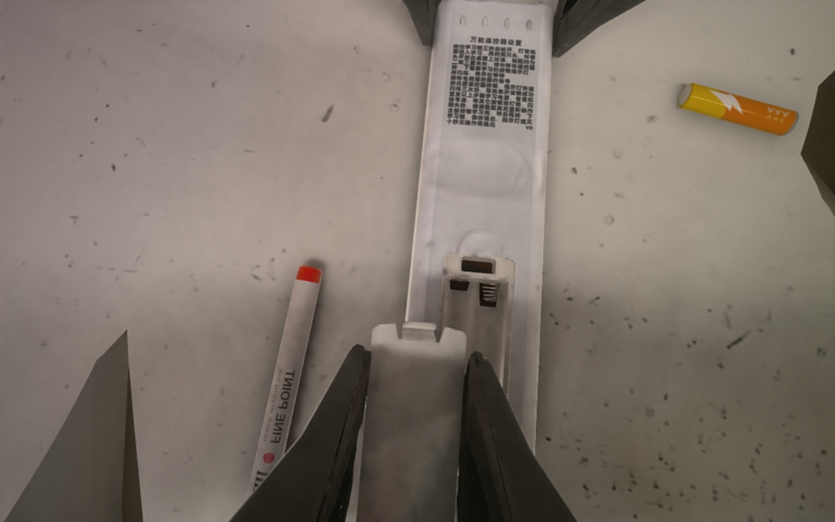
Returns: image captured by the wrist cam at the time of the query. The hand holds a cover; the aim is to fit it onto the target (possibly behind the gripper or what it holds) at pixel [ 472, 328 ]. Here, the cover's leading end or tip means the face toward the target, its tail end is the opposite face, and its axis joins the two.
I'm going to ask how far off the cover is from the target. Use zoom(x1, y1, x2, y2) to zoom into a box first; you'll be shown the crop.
zoom(160, 40, 640, 520)
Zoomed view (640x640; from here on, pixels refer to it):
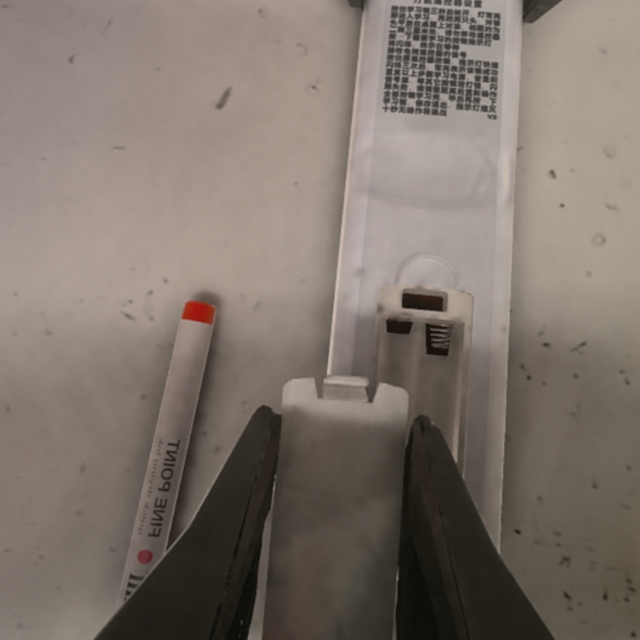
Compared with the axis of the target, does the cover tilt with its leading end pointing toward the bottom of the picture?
no
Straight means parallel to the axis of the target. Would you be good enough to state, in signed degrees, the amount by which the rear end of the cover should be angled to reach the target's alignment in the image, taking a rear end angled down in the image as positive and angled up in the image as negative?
-4°
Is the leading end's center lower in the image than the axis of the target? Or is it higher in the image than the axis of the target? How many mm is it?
0.2 mm lower
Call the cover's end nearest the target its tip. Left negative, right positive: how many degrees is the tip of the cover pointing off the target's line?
-4°
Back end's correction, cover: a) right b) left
b
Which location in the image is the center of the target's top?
(416, 383)
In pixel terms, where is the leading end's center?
(344, 385)
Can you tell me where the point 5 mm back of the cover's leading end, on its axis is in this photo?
(345, 387)
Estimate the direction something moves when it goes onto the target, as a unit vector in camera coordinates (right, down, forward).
[0.01, 0.15, 0.99]
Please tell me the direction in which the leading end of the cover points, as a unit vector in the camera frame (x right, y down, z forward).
[-0.05, 0.07, 1.00]
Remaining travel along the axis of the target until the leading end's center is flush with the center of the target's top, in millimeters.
Unclear from nearly end-on: roughly 19 to 35 mm. A look from the side would help.
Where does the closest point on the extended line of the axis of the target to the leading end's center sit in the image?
(430, 384)
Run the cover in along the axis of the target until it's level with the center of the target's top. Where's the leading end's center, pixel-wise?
(344, 384)
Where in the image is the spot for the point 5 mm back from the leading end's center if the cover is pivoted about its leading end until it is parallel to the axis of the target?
(343, 385)
